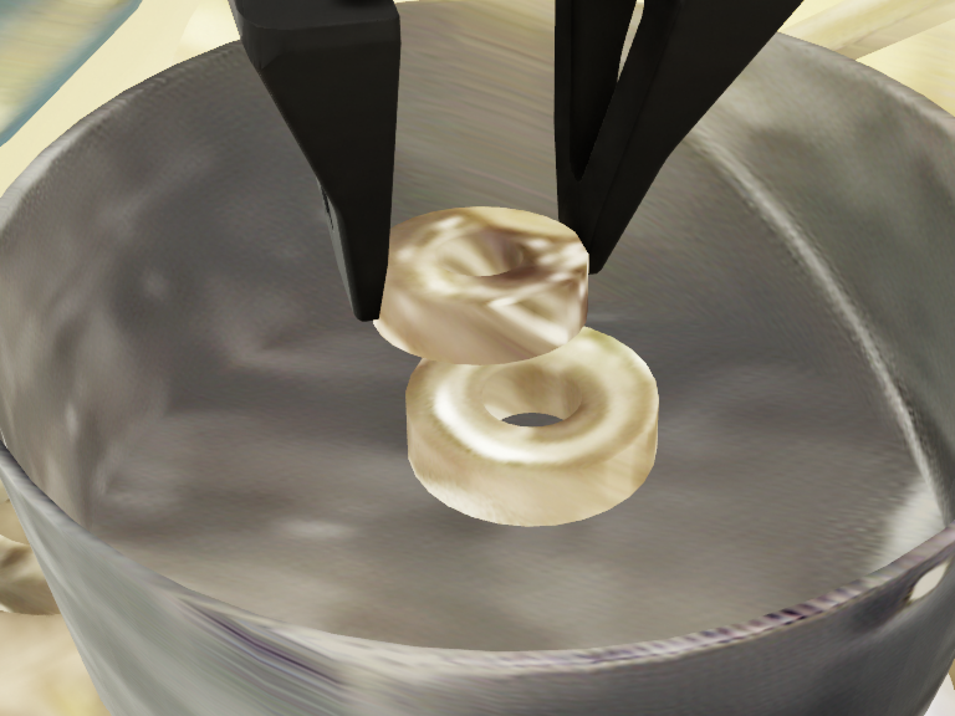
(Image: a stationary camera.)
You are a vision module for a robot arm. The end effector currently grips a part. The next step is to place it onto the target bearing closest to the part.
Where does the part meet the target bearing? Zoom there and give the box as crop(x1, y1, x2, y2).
crop(220, 150, 760, 690)
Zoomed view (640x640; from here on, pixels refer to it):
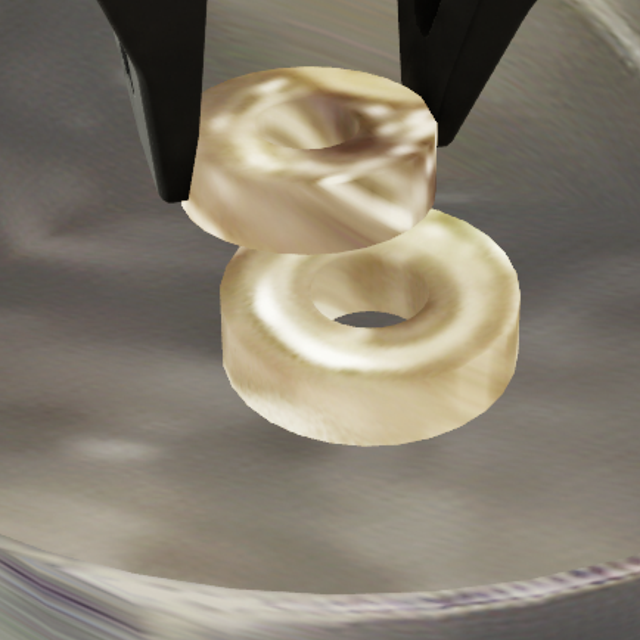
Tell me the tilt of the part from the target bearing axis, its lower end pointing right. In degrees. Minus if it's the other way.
0
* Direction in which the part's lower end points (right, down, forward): [0.01, 0.87, 0.50]
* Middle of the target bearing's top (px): [369, 290]
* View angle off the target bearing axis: 52 degrees
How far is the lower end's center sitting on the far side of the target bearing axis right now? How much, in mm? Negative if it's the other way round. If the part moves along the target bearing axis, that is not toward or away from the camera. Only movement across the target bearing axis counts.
6.1
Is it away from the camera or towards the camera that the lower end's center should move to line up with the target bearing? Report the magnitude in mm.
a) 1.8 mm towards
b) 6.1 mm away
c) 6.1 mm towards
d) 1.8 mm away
c
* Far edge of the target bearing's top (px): [367, 200]
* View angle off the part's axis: 61 degrees
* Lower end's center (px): [307, 191]
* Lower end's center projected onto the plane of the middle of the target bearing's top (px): [309, 262]
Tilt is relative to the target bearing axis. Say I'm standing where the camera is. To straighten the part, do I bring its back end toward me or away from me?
Toward
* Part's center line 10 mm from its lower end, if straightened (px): [307, 129]
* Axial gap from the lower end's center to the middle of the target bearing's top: 12.0 mm
